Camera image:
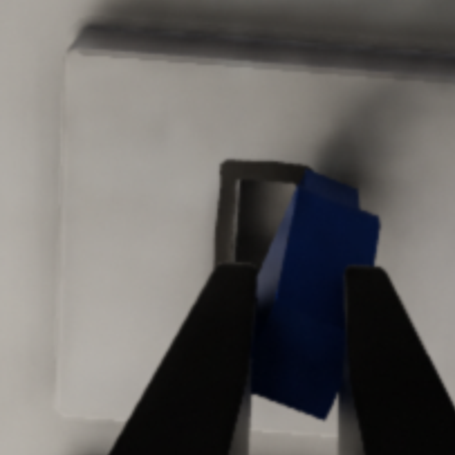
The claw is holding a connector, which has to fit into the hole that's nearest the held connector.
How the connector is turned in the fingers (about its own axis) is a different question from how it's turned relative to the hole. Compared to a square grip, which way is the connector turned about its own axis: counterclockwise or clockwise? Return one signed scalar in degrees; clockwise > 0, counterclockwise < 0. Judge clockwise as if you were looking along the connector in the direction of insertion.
20
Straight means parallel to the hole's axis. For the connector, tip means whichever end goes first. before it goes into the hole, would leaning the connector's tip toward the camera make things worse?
no
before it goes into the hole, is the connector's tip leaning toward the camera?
no
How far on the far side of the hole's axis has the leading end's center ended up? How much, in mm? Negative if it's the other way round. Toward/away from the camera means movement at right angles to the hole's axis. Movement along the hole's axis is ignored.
-3.2
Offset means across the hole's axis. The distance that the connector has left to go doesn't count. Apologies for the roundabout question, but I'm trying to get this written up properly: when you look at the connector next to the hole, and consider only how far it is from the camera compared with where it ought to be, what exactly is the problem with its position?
It's too close to the camera
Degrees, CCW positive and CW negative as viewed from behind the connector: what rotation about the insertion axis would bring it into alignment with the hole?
18°
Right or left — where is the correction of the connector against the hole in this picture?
Left
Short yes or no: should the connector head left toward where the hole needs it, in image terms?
Yes
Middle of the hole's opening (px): [260, 253]
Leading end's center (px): [303, 245]
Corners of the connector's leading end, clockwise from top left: [306, 168], [358, 189], [299, 320], [248, 300]
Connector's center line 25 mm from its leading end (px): [300, 358]
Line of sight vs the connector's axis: 25°
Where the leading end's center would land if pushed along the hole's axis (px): [303, 233]
